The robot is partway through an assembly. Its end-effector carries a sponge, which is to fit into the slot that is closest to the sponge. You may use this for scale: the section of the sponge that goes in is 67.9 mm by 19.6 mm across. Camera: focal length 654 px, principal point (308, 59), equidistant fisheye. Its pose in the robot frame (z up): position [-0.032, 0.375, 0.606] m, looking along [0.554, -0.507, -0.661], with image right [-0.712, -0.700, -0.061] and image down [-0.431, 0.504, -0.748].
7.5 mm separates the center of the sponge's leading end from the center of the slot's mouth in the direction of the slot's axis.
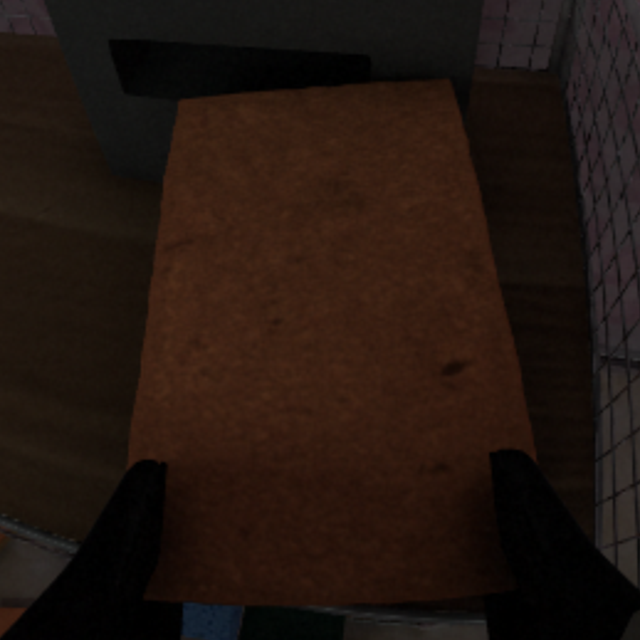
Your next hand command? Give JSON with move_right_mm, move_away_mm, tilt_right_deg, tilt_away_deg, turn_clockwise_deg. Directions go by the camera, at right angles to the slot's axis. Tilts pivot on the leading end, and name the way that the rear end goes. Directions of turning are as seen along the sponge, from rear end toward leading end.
{"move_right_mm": -21.8, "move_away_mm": 5.9, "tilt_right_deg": -11, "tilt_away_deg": 4, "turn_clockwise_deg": 1}
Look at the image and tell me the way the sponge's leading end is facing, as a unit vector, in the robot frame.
[0.71, -0.70, -0.01]
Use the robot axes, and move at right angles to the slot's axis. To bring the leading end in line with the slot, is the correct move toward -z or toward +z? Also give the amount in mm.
+z, 1.0 mm
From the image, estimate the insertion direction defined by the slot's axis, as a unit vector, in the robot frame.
[0.56, -0.83, 0.00]
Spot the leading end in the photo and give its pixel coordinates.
(315, 109)
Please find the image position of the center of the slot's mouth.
(236, 79)
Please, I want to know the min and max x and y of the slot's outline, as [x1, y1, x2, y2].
[104, 35, 370, 120]
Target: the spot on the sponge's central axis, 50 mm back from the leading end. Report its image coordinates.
(321, 283)
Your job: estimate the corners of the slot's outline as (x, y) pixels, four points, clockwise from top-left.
(104, 35), (370, 55), (370, 120), (125, 97)
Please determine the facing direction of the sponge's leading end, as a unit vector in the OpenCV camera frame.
[-0.02, -0.65, 0.76]
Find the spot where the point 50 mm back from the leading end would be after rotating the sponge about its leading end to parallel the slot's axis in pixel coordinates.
(273, 282)
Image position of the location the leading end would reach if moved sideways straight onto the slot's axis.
(228, 98)
